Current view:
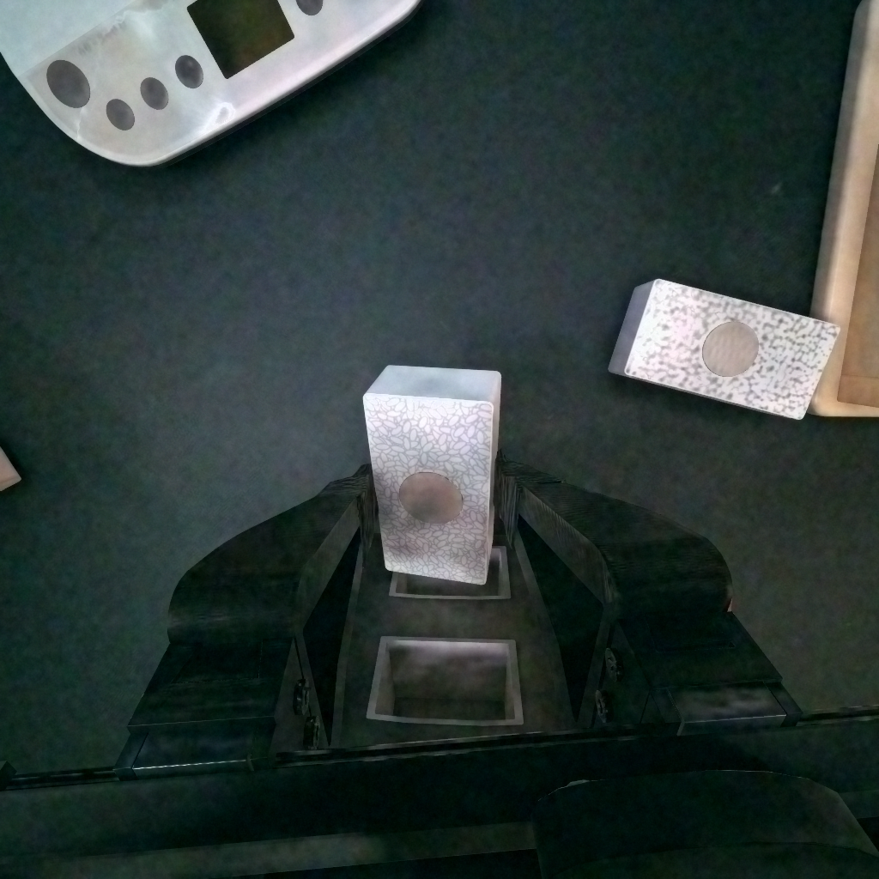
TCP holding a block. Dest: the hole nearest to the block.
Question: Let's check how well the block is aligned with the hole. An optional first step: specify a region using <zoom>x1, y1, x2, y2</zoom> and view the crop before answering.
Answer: <zoom>280, 270, 660, 650</zoom>
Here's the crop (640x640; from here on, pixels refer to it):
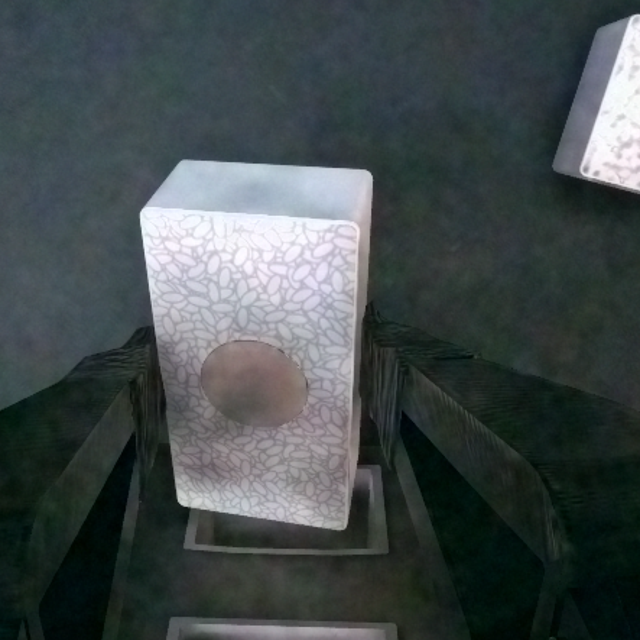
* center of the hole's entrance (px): [287, 505]
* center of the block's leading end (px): [270, 482]
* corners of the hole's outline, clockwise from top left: [207, 466], [371, 469], [378, 551], [193, 546]
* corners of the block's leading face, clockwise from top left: [205, 439], [358, 459], [346, 532], [178, 507]
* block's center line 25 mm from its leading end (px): [267, 393]
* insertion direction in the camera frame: [0.03, 0.86, 0.51]
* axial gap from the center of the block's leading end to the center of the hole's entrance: 0.0045 m
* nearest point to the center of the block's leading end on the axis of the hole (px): [286, 491]
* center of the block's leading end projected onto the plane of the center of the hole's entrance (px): [271, 497]
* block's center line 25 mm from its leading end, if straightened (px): [267, 392]

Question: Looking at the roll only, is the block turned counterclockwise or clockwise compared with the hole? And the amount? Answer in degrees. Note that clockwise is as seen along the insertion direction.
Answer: 9° clockwise

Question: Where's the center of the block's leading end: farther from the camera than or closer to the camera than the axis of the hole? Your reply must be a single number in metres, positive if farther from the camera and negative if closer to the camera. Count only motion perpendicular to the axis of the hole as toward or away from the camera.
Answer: +0.0026

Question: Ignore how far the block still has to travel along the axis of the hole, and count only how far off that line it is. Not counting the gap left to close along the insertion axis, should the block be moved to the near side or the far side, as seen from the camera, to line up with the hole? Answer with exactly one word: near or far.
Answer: near

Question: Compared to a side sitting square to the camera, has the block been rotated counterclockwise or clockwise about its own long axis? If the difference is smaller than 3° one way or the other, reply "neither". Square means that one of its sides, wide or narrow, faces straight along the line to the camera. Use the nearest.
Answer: clockwise

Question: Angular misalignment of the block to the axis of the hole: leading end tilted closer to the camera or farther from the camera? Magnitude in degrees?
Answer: 1° farther

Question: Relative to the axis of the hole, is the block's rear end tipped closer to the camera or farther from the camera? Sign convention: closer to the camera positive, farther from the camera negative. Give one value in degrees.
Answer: +1
